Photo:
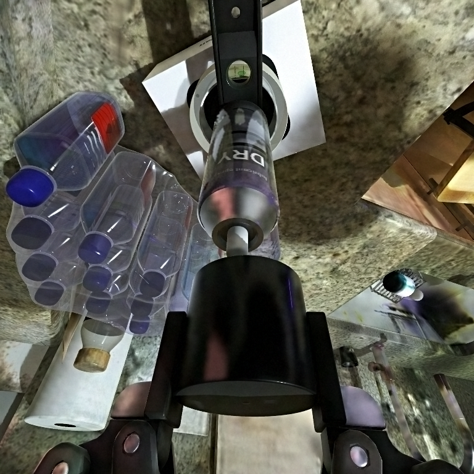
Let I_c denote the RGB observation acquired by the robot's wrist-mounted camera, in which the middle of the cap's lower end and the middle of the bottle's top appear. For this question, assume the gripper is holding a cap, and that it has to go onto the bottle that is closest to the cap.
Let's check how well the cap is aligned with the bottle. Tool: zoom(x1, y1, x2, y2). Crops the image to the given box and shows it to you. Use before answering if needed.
zoom(150, 200, 350, 400)
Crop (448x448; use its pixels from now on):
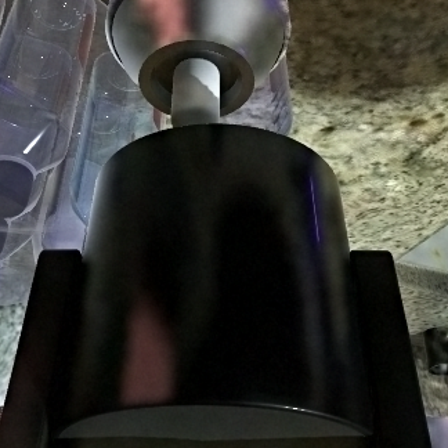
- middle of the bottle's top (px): (195, 125)
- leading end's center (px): (216, 201)
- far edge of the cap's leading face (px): (214, 259)
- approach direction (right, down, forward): [0.02, -0.72, 0.69]
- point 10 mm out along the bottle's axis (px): (194, 158)
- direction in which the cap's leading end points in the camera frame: [0.03, -0.72, 0.70]
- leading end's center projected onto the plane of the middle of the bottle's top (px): (216, 120)
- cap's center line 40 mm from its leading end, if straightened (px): (217, 409)
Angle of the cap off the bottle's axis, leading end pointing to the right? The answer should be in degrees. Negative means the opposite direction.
0
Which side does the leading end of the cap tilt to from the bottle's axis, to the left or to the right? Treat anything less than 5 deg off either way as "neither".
neither
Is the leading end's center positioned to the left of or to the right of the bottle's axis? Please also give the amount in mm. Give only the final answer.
right, 5 mm
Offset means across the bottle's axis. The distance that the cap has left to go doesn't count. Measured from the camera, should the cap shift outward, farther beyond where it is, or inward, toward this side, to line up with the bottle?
Outward
